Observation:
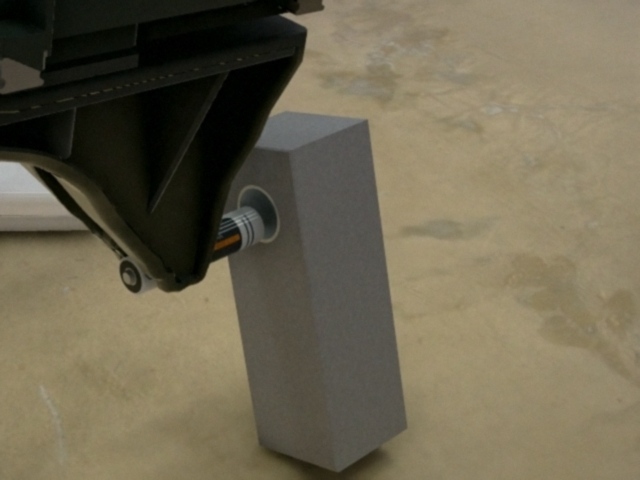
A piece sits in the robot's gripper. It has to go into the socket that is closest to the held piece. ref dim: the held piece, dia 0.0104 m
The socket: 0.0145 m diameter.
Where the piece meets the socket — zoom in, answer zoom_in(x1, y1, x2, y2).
zoom_in(190, 170, 300, 280)
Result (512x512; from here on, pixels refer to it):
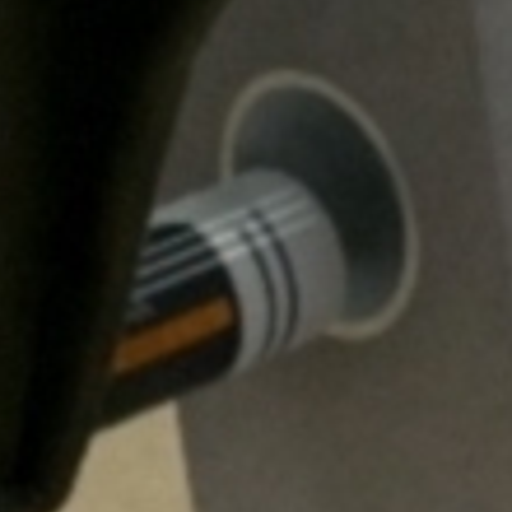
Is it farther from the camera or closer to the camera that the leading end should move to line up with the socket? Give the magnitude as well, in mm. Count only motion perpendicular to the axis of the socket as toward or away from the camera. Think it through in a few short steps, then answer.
Leading end at [290, 250], socket at [318, 205]
Gap along the axis ≈ 1.4 mm
Pushed straight in, it lands at [307, 242]
Its miss has a component of 24.6 px farther from the camera
Scale that way ≈ 10.68 px/mm
Offset = 24.6 / 10.68 = 2.3 mm
Answer: 2.3 mm closer
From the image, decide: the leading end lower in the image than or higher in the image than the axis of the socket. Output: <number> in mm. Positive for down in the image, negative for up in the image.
+1.8
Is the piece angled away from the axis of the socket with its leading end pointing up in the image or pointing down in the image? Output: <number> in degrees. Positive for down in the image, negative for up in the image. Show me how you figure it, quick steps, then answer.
Leading end at [290, 250]
10 mm back along its center line: [163, 305]
If it were straight, that would be at [164, 305]
The difference has a component of 0.6 px up in the image
At about 17.46 px/mm, that's 0.6 / 17.46 = 0.0 mm
Its tail end leans asin(0.0 / 10) = 0° that way
Answer: 0
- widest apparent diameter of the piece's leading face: 179 px
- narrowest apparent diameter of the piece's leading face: 109 px
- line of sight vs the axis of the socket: 51°
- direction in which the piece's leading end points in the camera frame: [0.69, -0.32, 0.64]
